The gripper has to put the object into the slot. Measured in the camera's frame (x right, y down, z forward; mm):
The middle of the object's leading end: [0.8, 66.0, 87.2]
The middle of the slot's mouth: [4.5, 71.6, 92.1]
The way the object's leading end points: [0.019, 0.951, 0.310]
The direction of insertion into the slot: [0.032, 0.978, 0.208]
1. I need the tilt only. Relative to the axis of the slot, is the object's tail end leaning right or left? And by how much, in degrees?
right, 0.7°

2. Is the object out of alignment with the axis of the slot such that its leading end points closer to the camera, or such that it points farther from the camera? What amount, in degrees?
farther, 6.0°

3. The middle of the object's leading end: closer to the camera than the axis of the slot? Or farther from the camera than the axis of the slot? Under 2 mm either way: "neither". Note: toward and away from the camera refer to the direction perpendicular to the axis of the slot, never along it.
closer

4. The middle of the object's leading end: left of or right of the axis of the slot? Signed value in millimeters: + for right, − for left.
-4
